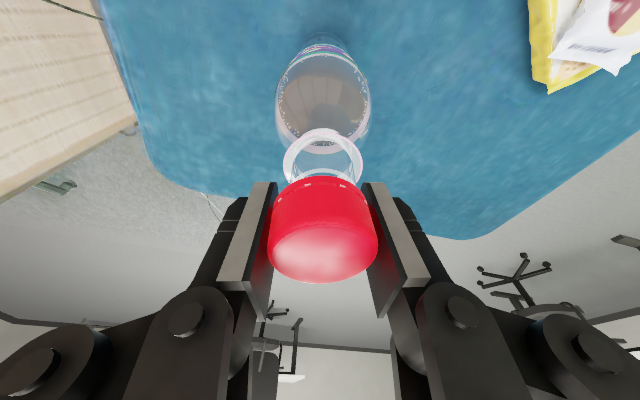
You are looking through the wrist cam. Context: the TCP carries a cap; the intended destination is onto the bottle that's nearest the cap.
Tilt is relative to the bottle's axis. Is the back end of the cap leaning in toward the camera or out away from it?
toward
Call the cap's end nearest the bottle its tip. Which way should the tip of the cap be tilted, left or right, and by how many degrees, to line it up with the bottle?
Right, 3 degrees
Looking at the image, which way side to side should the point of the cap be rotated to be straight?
Right
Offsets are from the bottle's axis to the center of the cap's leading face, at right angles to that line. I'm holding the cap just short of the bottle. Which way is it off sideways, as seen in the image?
Left.
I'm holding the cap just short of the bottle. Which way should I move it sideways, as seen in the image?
Right.
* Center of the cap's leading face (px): [320, 214]
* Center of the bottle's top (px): [322, 197]
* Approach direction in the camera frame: [0.01, -0.69, 0.72]
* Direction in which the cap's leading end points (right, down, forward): [-0.05, -0.65, 0.76]
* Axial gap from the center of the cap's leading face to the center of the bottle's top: 8.3 mm
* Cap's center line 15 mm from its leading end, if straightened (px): [319, 254]
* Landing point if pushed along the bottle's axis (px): [320, 196]
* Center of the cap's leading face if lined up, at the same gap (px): [322, 214]
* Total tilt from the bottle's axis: 5 deg
